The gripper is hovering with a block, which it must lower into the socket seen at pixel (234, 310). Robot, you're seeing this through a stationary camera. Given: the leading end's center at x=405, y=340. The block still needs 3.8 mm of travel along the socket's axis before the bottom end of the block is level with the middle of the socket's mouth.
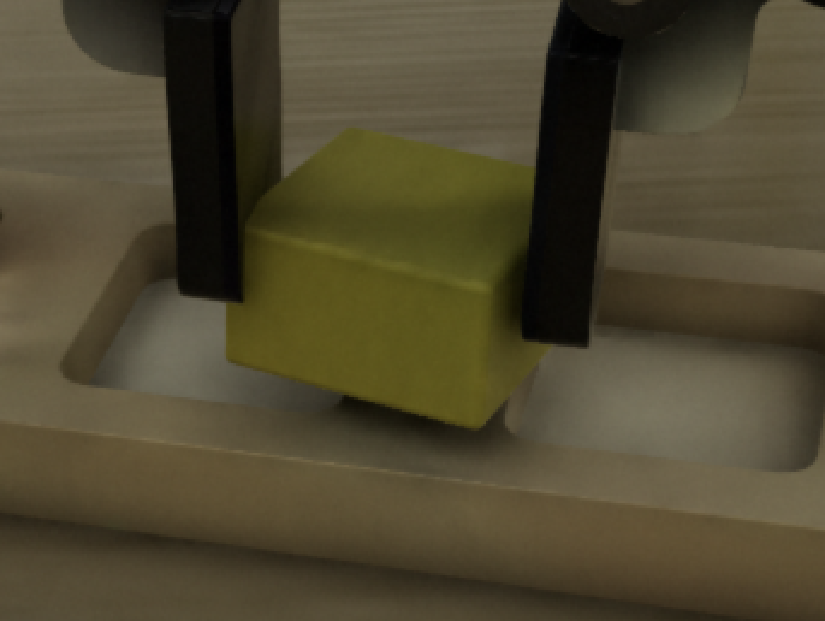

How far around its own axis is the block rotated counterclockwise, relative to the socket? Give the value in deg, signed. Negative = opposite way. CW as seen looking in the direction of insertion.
-12.0
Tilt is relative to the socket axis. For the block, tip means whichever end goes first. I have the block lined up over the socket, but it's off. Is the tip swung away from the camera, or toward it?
Toward the camera.
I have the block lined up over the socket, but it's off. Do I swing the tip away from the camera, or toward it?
Away from the camera.
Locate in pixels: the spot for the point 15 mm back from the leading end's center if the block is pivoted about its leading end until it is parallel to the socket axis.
x=404, y=226
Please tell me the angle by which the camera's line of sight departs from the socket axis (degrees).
57.0 degrees
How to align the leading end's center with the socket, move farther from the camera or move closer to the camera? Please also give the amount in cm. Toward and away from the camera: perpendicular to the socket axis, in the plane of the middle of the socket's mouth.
farther, 1.3 cm
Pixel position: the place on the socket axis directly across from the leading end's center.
x=232, y=283
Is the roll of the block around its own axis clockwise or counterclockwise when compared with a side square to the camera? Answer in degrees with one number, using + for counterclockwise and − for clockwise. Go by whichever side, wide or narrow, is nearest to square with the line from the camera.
-22.7
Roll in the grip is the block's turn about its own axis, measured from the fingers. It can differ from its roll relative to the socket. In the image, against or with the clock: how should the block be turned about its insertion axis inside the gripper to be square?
against the clock
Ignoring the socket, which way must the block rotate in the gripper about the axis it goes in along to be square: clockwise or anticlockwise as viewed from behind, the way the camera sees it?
anticlockwise
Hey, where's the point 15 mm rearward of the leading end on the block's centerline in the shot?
x=412, y=220
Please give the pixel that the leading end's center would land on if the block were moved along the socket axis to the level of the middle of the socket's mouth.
x=405, y=368
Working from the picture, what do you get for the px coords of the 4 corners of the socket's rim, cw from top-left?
x=145, y=218, x=407, y=245, x=336, y=415, x=49, y=380
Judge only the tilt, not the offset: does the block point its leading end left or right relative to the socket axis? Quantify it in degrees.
left, 3.7 degrees
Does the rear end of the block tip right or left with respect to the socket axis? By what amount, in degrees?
right, 3.7 degrees
